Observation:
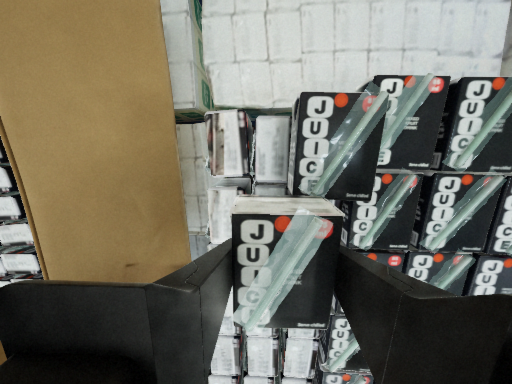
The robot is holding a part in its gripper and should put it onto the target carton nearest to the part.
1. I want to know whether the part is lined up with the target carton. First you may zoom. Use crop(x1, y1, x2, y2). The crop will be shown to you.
crop(190, 170, 340, 320)
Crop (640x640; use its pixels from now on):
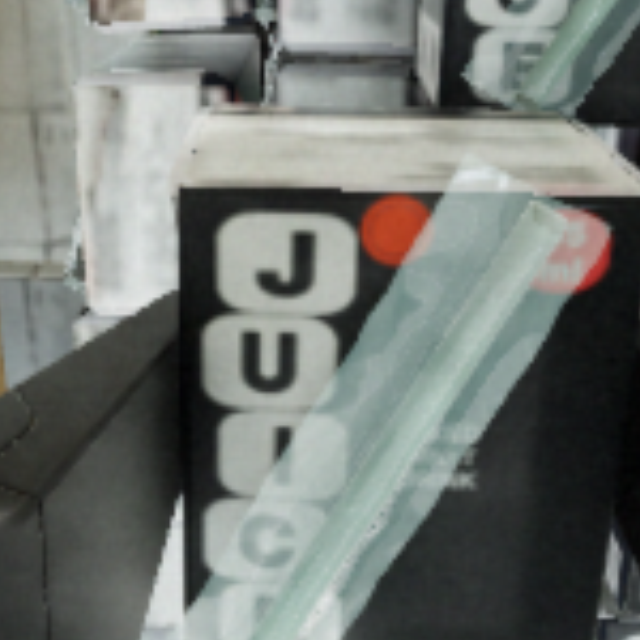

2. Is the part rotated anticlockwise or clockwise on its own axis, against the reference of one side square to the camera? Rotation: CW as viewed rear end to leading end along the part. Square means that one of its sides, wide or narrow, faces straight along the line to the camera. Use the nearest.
Clockwise

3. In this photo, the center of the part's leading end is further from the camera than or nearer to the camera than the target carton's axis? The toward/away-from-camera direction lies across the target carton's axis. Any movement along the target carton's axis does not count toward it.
Further

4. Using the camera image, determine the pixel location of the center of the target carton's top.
(351, 194)

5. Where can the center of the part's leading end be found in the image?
(373, 304)

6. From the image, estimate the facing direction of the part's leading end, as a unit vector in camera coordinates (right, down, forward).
[0.02, -0.25, 0.97]

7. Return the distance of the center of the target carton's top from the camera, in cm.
15.7 cm

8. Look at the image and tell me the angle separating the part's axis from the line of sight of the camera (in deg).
29.3°

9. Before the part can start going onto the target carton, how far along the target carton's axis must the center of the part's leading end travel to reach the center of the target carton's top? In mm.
39.3 mm

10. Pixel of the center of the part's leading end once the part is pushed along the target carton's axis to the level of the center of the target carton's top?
(362, 208)
